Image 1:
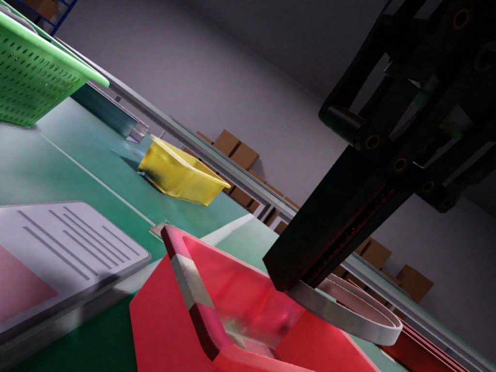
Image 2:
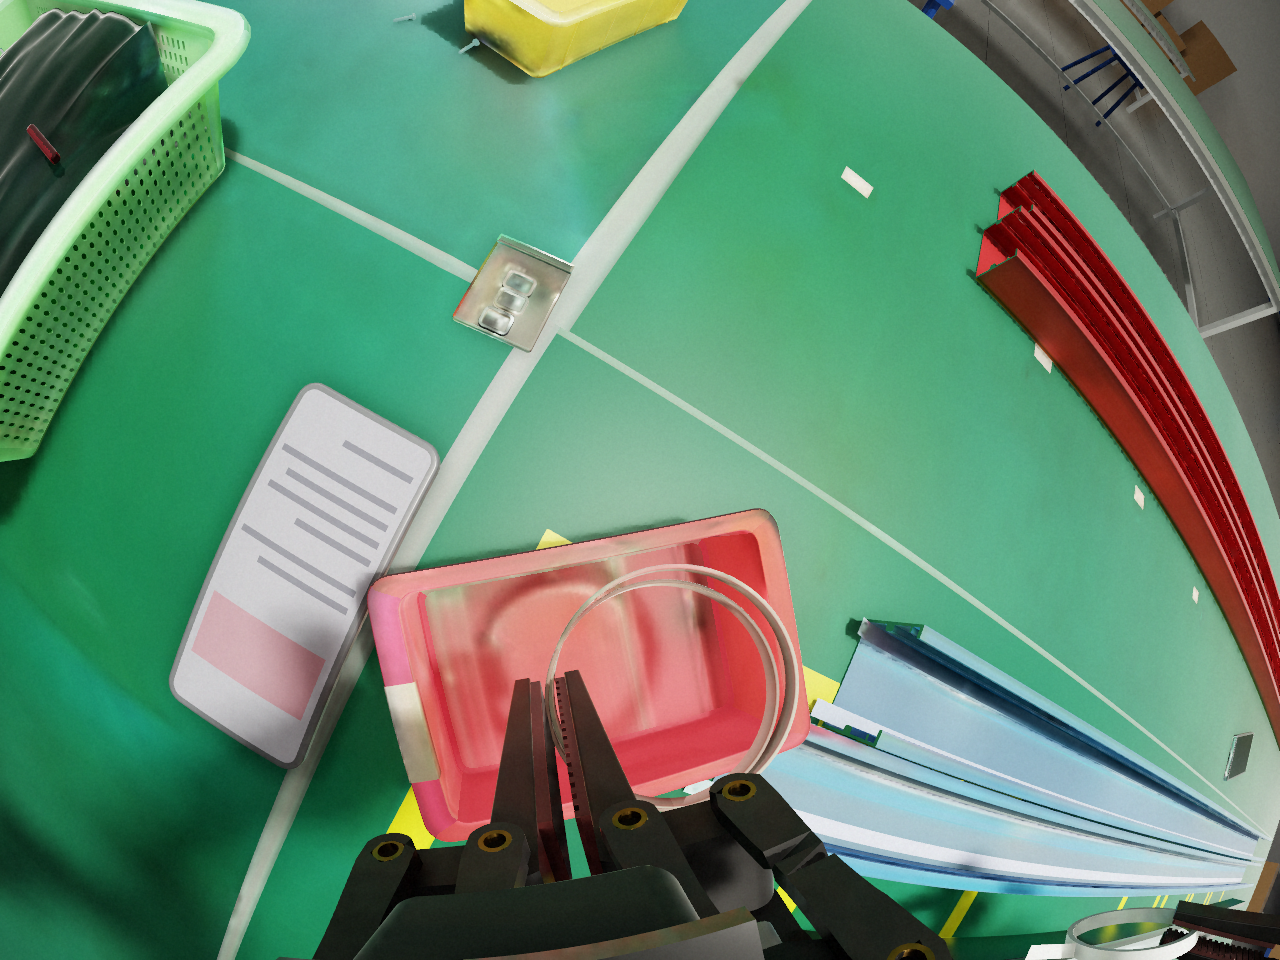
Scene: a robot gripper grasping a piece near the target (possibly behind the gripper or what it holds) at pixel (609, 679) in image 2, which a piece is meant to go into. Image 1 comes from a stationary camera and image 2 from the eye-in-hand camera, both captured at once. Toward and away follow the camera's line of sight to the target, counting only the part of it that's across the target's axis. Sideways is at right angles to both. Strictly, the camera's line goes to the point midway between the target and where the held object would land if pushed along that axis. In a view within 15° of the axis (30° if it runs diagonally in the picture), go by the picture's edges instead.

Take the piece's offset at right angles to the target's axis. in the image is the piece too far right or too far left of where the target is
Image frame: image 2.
too far right
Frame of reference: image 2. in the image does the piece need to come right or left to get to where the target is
left
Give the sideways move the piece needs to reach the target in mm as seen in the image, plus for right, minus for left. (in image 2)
-15 mm
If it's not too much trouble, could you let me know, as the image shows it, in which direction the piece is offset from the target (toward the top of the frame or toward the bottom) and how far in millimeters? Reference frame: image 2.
Toward the bottom of the frame, 2 mm
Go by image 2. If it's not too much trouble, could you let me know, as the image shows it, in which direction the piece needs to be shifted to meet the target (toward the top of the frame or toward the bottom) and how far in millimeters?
Toward the top of the frame, 2 mm
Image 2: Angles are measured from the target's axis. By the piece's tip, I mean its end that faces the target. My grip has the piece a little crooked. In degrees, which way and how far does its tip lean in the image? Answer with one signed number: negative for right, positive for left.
-9°
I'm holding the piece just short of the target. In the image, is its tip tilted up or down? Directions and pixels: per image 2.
Down
